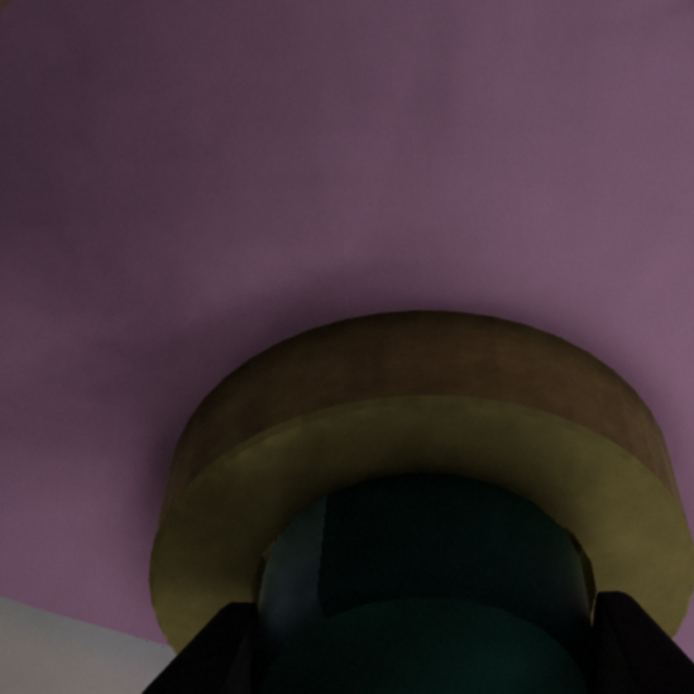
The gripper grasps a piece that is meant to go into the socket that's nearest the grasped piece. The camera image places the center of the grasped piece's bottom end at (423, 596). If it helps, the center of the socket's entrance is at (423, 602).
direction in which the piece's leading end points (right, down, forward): [-0.01, -0.52, 0.85]
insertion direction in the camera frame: [-0.02, -0.59, 0.80]
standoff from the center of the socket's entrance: 2.5 mm
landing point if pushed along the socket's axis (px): (423, 577)
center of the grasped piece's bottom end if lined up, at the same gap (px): (424, 620)
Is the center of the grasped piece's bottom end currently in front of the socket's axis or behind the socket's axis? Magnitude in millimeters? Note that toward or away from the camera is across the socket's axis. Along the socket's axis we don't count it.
in front, 4.1 mm
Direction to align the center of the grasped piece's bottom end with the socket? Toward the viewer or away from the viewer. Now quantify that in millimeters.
away, 4.1 mm
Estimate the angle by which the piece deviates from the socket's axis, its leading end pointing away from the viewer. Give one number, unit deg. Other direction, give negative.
5
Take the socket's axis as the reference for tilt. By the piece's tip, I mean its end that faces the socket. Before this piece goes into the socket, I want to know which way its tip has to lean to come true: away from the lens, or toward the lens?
Toward the lens
